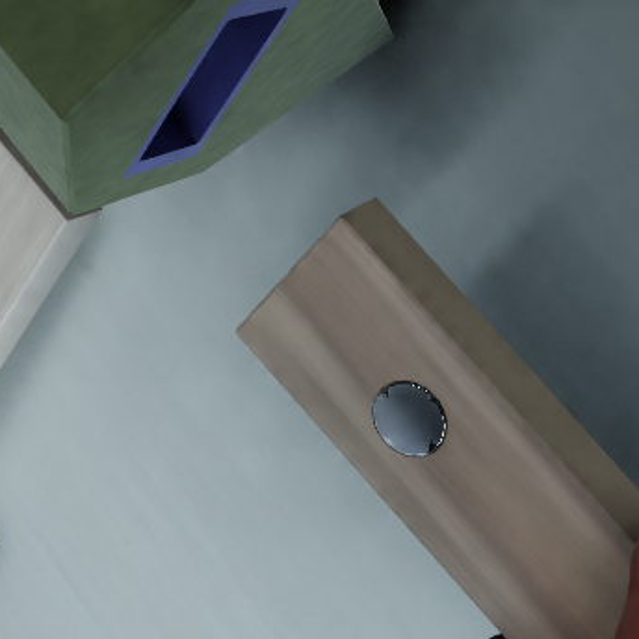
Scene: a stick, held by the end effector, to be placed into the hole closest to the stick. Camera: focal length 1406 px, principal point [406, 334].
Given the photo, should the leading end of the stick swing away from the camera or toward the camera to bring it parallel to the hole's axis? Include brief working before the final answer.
If it were straight, the stick would be seen about 76° from end-on
It's seen about 82° from end-on
Its back end leans 82 - 76 = 6° away from the camera, so its leading end points toward the camera
Answer: Away
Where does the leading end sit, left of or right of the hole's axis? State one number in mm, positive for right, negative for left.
-4.1
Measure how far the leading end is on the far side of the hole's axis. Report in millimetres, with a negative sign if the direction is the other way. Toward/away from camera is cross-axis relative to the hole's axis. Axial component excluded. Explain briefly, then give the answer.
Leading end at [303, 263], hole at [211, 86]
Gap along the axis ≈ 16.8 mm
Pushed straight in, it lands at [194, 133]
Its miss has a component of 24.9 px away from the camera
Scale that way ≈ 3.91 px/mm
Offset = 24.9 / 3.91 = 6.4 mm
Answer: +6.4
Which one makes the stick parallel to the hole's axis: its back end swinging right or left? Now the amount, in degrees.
Left, 2°
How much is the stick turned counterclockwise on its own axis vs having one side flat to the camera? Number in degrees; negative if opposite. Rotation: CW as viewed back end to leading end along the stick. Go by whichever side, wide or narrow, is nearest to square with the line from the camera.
+33
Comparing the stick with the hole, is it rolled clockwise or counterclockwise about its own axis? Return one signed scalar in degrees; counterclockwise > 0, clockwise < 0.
-7
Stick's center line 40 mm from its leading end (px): [587, 582]
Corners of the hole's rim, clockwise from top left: [227, 20], [288, 6], [197, 143], [137, 162]
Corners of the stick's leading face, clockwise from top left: [339, 214], [376, 194], [270, 307], [231, 330]
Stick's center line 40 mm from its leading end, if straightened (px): [580, 594]
